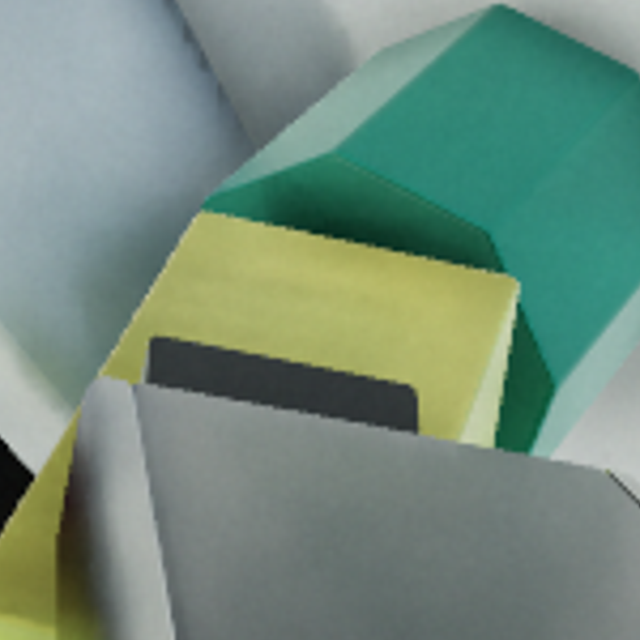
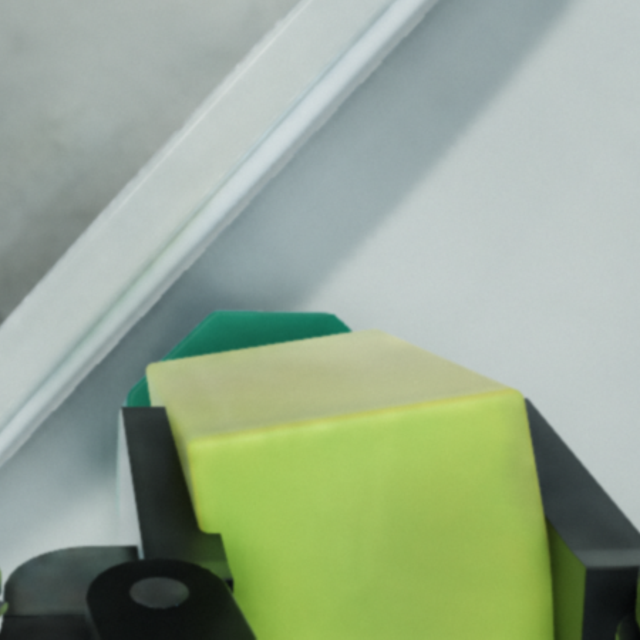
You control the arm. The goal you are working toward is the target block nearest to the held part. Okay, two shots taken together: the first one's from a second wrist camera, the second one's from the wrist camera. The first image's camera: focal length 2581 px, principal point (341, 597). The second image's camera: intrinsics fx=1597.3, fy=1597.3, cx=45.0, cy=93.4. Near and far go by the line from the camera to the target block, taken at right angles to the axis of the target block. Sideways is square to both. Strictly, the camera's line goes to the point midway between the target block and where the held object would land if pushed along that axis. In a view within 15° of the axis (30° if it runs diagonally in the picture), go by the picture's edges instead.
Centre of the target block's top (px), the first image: (358, 361)
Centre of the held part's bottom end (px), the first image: (341, 383)
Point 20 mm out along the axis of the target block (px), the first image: (261, 464)
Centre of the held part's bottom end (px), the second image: (281, 461)
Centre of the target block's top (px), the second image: (275, 459)
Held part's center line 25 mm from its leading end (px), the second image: (315, 501)
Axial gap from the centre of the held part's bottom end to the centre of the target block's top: 4 mm
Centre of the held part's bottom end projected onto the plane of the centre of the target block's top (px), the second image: (276, 462)
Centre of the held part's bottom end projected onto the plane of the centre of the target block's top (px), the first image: (362, 362)
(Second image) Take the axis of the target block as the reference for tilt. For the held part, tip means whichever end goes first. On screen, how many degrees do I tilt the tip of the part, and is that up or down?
11°, down
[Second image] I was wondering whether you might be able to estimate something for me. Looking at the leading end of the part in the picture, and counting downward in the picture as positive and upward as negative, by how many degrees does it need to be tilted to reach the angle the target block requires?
+11°
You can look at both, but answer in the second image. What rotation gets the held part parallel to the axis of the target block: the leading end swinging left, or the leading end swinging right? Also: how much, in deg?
1° right
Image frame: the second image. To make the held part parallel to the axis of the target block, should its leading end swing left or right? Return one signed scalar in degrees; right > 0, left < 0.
1
